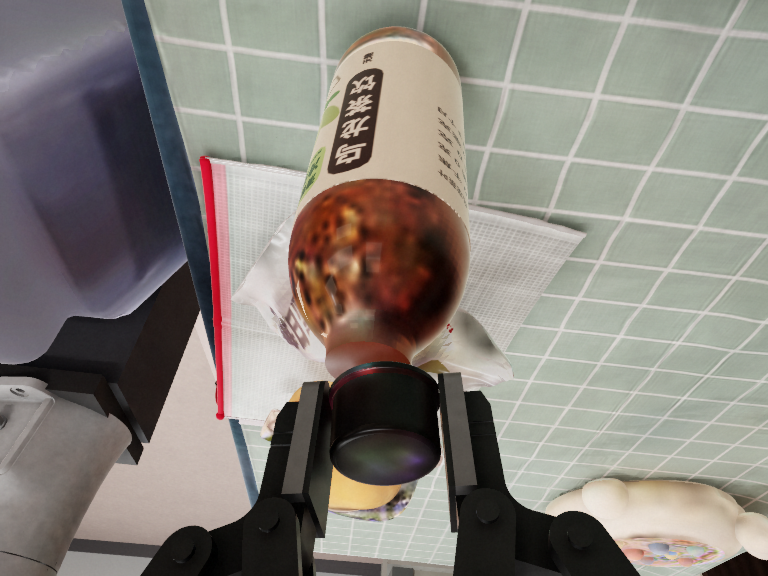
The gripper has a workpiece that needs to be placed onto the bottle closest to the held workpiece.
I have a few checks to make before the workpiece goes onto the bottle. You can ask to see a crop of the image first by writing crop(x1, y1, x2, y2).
crop(220, 320, 430, 530)
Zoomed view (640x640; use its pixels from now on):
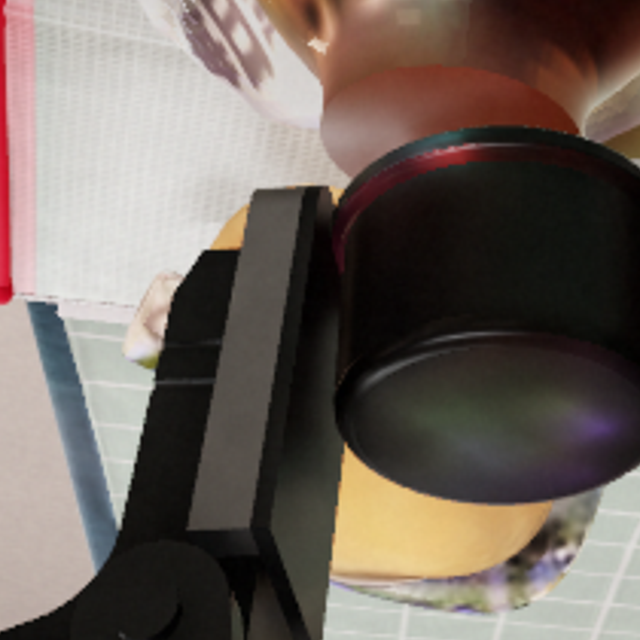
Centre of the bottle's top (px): [450, 143]
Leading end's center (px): [501, 234]
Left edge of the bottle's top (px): [317, 131]
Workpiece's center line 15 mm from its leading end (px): [503, 369]
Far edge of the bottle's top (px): [446, 212]
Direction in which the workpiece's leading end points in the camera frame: [-0.01, -0.67, 0.74]
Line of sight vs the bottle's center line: 57 deg
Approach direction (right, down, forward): [0.07, -0.75, 0.66]
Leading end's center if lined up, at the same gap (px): [443, 209]
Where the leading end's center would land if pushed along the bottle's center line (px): [506, 168]
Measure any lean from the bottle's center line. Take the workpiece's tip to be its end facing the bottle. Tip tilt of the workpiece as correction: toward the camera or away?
As correction, the tip should be tilted 7° toward the camera.
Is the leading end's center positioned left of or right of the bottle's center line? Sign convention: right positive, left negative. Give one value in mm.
+5.8
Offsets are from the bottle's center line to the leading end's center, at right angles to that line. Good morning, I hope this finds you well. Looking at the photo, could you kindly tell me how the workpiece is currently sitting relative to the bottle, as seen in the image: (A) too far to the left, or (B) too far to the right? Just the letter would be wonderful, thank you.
B
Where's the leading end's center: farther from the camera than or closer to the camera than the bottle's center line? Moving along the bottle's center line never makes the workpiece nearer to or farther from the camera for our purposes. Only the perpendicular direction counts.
Farther
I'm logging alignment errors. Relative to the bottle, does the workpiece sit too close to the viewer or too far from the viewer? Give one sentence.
It sits too far from the viewer.
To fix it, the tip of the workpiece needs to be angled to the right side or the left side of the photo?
It needs to be angled to the right side.
